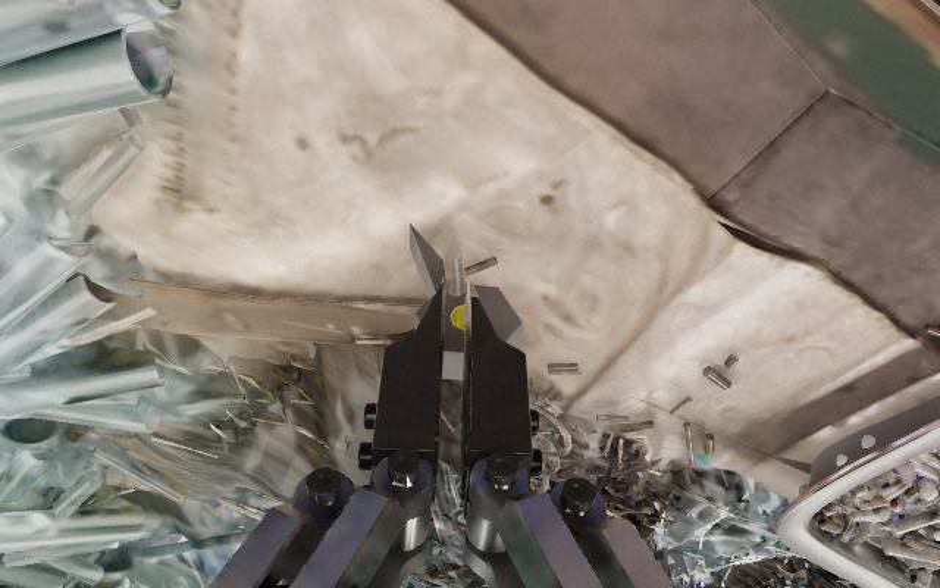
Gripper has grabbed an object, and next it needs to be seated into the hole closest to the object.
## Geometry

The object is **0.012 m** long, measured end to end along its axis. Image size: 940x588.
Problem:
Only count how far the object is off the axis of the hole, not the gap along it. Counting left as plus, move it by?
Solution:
-3.2 mm
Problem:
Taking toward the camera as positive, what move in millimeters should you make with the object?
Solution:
-17.2 mm
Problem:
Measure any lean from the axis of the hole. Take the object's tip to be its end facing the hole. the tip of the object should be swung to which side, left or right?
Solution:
left
